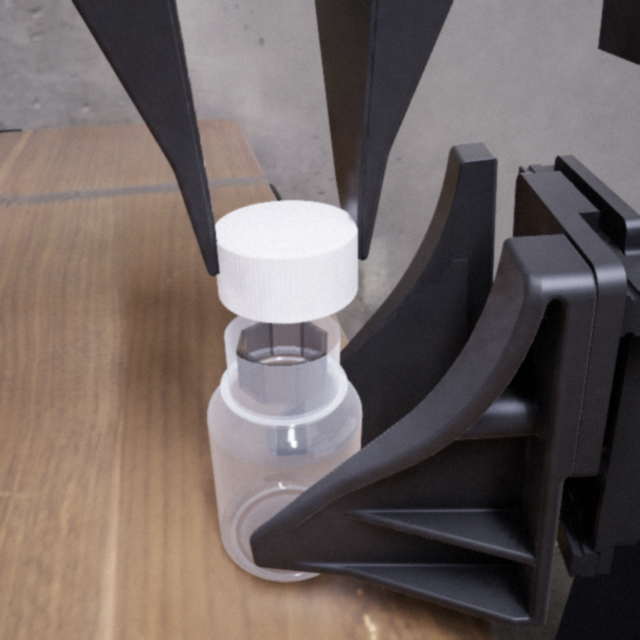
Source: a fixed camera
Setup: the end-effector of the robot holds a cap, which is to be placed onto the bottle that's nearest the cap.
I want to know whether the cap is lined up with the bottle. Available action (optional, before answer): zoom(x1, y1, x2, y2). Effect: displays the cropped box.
zoom(160, 140, 370, 350)
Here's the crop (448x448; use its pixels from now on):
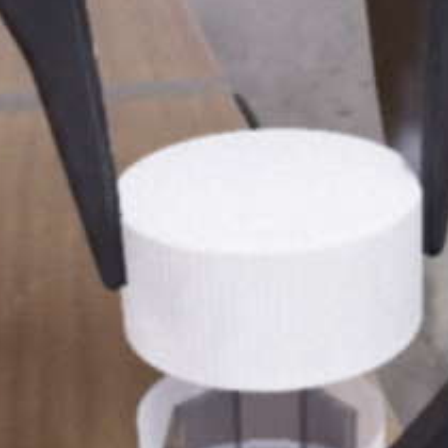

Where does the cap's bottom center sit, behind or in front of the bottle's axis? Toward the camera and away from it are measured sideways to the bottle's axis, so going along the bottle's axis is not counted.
Behind

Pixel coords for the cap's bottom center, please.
[274, 315]

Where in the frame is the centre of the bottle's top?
[261, 428]

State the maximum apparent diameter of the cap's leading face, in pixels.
297

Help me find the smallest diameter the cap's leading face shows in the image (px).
140

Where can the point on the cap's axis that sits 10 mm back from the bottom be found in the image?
[270, 242]

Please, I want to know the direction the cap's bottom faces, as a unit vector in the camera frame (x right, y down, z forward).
[0.02, 0.86, 0.52]

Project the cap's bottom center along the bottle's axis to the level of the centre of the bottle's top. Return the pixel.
[277, 418]

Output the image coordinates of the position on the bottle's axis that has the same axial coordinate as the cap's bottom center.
[257, 324]

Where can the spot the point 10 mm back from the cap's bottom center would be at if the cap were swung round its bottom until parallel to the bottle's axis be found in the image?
[271, 242]
